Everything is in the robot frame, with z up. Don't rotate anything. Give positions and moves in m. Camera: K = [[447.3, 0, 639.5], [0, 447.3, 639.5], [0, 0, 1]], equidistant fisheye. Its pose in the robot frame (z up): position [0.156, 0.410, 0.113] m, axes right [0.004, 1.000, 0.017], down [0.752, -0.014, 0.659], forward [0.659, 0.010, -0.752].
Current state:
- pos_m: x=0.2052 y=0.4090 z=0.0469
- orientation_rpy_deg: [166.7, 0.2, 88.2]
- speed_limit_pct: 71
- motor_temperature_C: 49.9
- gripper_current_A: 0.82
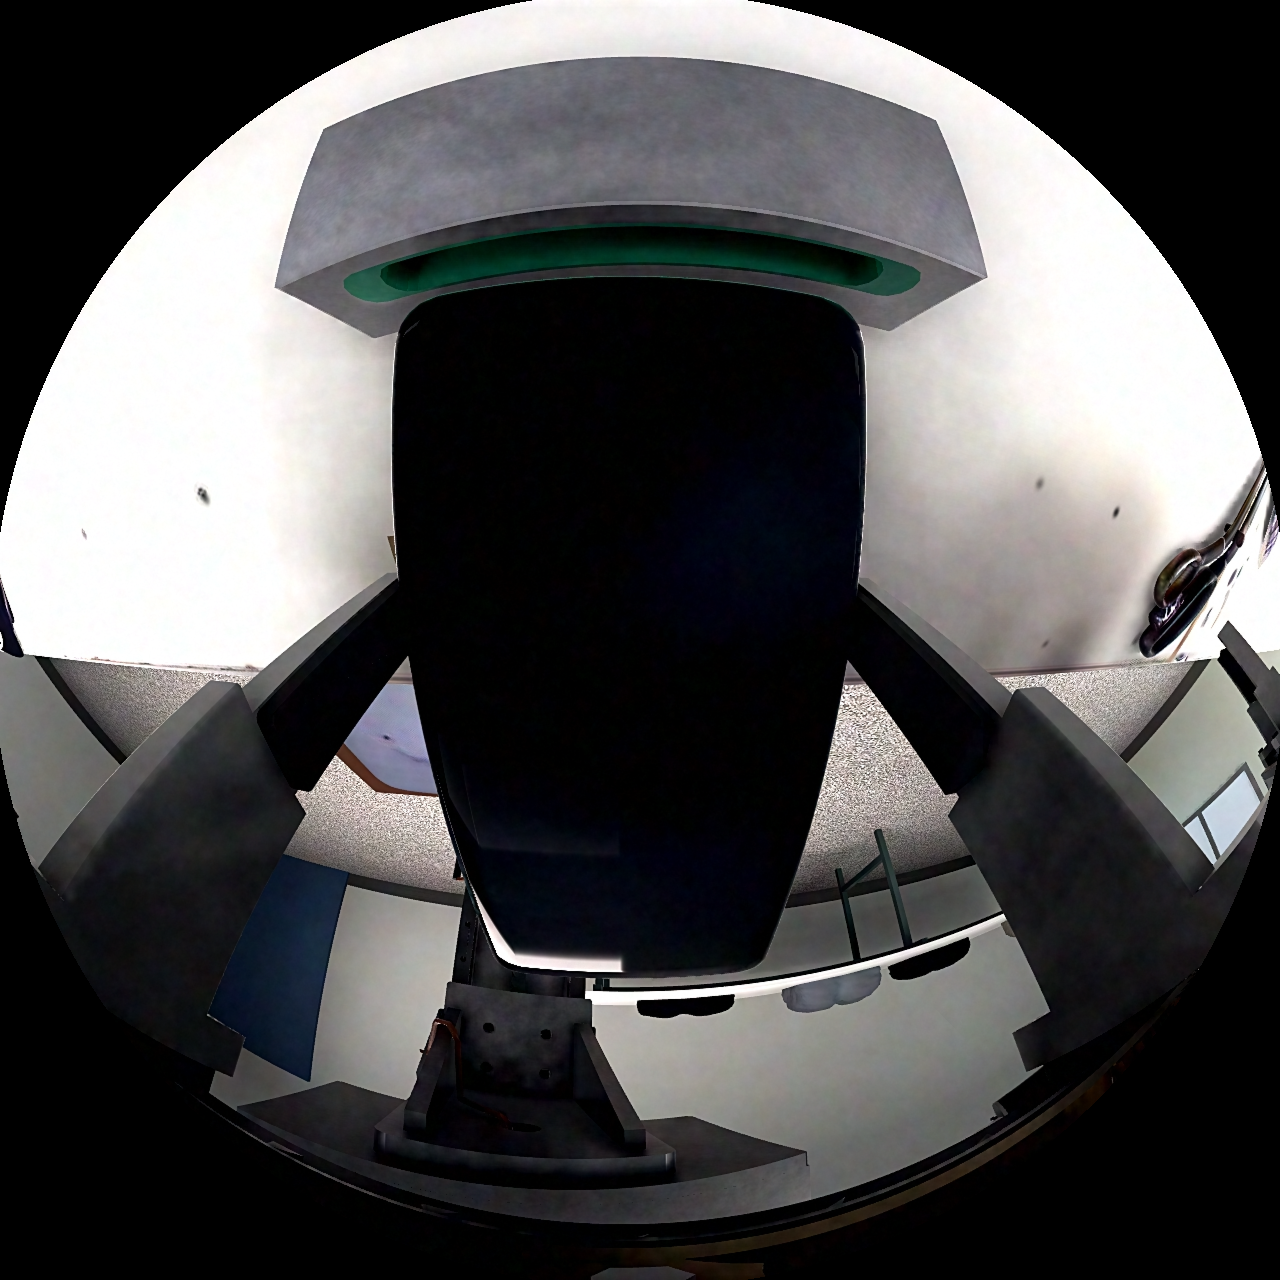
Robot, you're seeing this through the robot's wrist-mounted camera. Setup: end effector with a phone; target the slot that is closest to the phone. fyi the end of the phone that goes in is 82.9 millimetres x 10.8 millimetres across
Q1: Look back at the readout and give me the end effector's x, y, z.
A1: x=0.2052 y=0.4090 z=0.0469
